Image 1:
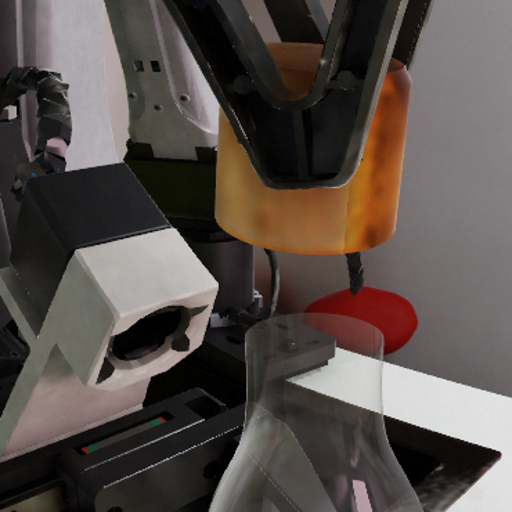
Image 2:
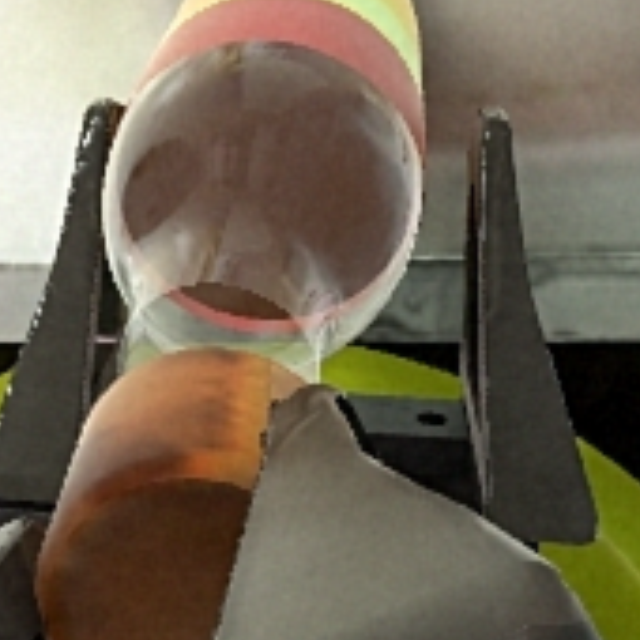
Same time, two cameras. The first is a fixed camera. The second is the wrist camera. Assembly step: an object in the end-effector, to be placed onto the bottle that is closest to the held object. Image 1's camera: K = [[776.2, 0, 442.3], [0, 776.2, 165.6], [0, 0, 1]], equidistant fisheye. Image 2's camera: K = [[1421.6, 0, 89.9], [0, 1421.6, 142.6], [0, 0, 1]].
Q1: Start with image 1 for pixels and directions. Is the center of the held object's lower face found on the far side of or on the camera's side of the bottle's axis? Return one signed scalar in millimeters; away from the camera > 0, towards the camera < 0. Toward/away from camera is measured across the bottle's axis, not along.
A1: -2
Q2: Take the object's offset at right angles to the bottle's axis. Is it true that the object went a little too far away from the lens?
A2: No
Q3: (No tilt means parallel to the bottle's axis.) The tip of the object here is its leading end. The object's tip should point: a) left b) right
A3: b
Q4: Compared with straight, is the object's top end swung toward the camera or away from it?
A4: The top end is swung toward the camera.
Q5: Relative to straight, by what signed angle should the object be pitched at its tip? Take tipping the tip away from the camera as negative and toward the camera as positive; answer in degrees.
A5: +8°
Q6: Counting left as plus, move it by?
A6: -2 mm
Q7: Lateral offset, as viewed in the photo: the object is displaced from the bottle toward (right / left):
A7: Left
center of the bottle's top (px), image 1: (314, 337)
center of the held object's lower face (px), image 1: (305, 217)
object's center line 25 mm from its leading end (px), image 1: (317, 77)
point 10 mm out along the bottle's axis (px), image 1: (314, 286)
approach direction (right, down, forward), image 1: [-0.05, 0.99, 0.16]
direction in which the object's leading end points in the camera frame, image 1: [-0.13, 0.95, 0.28]
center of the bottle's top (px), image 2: (216, 374)
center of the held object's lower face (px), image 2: (214, 479)
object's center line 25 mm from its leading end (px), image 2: (199, 597)
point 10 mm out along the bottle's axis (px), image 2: (207, 415)
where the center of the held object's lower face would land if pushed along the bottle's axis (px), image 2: (235, 377)
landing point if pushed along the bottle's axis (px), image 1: (304, 340)
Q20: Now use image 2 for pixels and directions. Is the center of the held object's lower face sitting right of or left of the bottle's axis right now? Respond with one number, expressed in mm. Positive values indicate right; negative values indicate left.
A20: +2
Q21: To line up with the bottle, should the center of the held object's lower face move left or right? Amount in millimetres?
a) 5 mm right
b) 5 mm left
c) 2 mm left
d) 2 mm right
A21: c
